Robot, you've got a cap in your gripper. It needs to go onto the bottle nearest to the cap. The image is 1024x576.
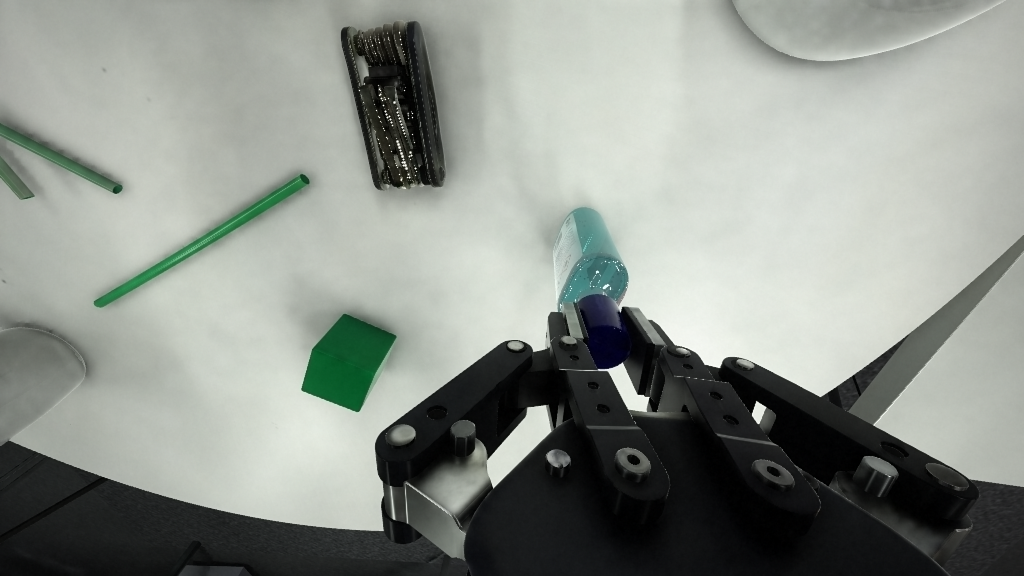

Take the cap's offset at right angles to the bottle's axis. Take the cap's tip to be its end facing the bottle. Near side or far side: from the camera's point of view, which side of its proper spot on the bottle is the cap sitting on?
Near side
